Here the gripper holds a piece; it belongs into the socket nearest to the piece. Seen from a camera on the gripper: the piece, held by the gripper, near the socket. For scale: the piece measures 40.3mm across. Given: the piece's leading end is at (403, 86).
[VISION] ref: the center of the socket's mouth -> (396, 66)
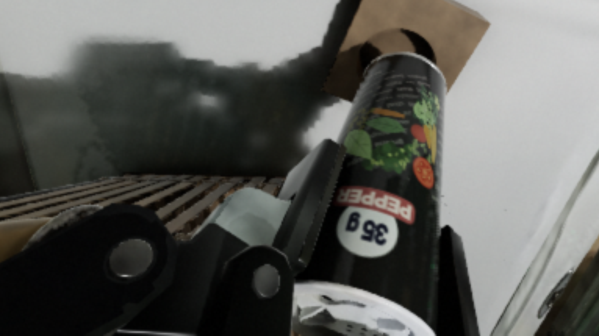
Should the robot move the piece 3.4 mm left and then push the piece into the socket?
Not yet. Tilt the piece's tail end 9.8° right and 9.8° closer to the camera, pivoting on its leading end. Then make that move, and push it straight in.
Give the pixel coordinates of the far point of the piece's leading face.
(405, 118)
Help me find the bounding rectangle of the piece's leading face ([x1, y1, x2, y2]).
[363, 51, 446, 118]
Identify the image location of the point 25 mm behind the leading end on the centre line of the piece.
(395, 123)
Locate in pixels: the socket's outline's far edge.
(397, 101)
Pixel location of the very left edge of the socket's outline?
(356, 68)
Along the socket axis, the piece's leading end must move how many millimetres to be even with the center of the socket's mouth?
24.6 mm
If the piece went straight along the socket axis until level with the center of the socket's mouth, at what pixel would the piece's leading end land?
(402, 66)
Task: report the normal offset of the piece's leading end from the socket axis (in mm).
3.4
